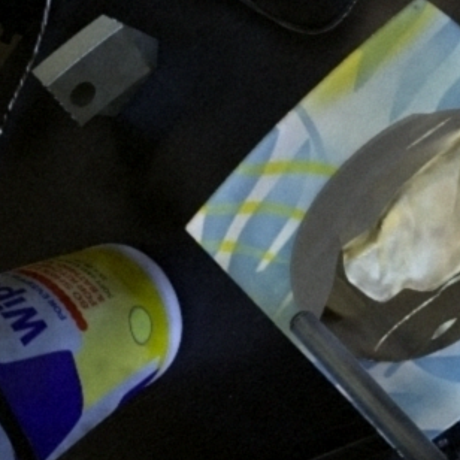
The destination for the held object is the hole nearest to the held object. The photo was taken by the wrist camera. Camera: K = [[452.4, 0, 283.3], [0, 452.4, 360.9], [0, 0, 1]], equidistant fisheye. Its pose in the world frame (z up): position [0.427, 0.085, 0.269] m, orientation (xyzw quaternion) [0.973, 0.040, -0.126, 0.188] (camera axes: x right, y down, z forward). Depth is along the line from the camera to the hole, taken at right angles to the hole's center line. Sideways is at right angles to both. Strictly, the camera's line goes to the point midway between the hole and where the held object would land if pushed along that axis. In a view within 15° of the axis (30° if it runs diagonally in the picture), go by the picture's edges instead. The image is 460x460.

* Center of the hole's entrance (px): [82, 94]
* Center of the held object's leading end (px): [296, 316]
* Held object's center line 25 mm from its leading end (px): [348, 372]
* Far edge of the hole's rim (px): [90, 102]
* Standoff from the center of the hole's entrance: 174 mm
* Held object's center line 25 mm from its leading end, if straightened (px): [348, 372]
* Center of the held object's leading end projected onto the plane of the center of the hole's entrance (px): [83, 101]
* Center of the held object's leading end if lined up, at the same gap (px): [299, 309]
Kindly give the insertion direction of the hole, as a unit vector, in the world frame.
[-0.77, 0.53, -0.35]
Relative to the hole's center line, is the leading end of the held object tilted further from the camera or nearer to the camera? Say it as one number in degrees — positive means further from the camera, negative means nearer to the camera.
2
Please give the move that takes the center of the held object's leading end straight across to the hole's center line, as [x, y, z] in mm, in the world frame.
[1.3, 3.2, 2.0]
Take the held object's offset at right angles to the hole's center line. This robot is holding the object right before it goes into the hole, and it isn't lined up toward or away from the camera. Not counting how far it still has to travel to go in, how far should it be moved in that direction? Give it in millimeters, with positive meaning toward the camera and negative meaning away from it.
+3 mm
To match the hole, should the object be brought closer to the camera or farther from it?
Closer
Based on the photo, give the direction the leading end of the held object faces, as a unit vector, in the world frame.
[-0.76, 0.52, -0.38]
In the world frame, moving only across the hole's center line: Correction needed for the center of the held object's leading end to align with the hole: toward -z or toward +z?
+z
